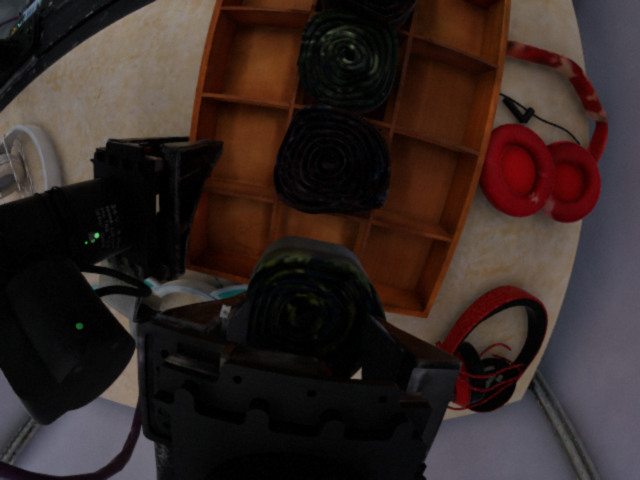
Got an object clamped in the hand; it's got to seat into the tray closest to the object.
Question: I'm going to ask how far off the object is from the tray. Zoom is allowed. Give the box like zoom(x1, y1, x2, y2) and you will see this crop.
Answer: zoom(170, 130, 460, 420)
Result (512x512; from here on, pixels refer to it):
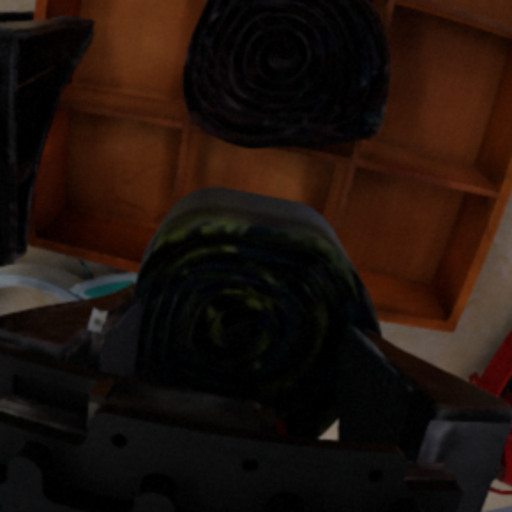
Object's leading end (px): [245, 282]
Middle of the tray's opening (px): [254, 221]
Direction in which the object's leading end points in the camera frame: [-0.03, -0.20, 0.98]
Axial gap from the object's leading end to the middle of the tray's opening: 53.3 mm
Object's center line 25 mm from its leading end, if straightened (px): [239, 316]
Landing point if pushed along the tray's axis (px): [255, 229]
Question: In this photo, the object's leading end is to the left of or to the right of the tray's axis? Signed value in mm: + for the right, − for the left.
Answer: 1.0
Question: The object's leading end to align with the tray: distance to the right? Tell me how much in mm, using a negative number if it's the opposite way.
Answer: -1.0
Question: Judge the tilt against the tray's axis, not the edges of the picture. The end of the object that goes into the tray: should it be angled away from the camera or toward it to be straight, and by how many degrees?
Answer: Toward the camera, 11°
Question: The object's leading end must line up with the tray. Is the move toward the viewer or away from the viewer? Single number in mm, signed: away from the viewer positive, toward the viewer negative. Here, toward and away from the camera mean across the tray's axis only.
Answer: -4.8
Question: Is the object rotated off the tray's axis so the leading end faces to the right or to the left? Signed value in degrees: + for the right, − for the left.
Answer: -3
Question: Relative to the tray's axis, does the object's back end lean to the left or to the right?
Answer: Right
